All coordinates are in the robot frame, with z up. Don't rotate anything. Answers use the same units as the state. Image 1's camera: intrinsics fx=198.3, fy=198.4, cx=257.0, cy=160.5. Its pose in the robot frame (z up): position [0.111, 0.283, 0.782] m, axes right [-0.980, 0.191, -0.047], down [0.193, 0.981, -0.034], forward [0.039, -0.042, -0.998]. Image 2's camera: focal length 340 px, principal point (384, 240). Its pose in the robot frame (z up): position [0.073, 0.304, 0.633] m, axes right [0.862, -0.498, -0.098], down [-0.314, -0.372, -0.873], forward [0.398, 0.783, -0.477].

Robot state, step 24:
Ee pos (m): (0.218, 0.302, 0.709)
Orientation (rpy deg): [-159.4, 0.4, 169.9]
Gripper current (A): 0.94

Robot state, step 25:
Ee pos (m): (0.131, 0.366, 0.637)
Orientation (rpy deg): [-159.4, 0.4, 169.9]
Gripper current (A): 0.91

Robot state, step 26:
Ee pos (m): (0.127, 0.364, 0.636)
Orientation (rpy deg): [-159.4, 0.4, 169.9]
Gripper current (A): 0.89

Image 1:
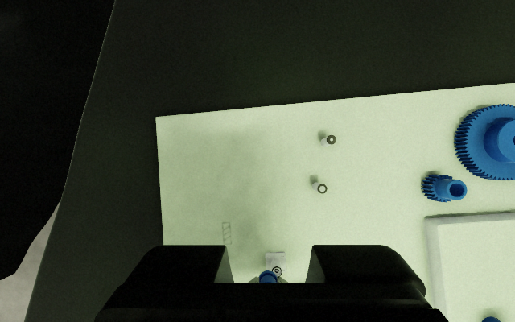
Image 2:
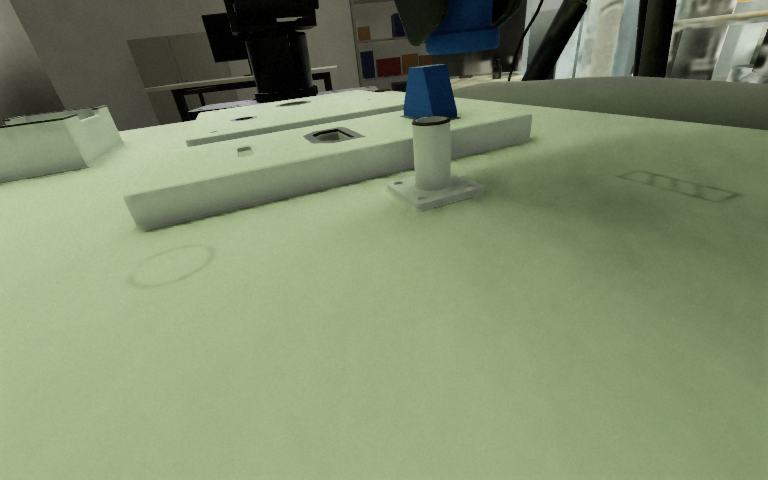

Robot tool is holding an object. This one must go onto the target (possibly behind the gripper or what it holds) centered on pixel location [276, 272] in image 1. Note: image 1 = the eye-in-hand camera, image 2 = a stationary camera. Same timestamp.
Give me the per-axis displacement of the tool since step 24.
(-0.091, 0.062, -0.073)
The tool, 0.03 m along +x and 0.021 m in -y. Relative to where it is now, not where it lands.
(0.030, -0.021, 0.000)
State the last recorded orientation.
[-159.4, 0.4, 169.9]
